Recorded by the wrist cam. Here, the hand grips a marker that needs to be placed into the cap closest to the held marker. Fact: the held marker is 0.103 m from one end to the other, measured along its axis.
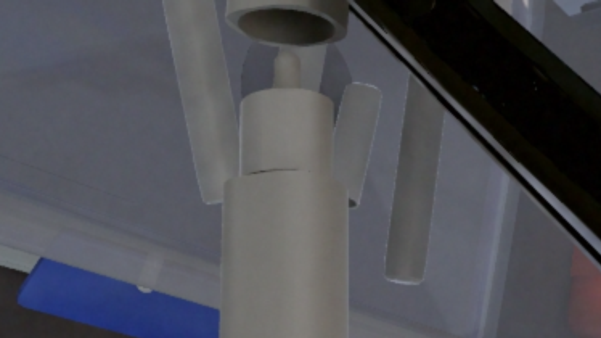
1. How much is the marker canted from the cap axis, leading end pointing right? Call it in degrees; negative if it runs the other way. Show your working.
Leading end at (287, 52)
20 mm back along its center line: (285, 226)
If it were straight, that would be at (273, 229)
The difference has a component of 11.4 px right
At about 9.15 px/mm, that's 11.4 / 9.15 = 1.2 mm
Its rear end leans asin(1.2 / 20) = 3° that way, so its leading end points left
=> -3
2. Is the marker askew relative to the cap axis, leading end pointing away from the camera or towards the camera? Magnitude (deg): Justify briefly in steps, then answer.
If it were straight, the marker would be seen about 72° from end-on
It's seen about 66° from end-on
Its rear end leans 72 - 66 = 6° towards the camera, so its leading end points away from the camera
=> away, 6 deg
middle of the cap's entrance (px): (286, 27)
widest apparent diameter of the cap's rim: 99 px
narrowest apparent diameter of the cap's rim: 35 px
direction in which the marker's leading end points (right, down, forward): [0.01, -0.99, 0.16]
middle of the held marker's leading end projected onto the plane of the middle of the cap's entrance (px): (289, 26)
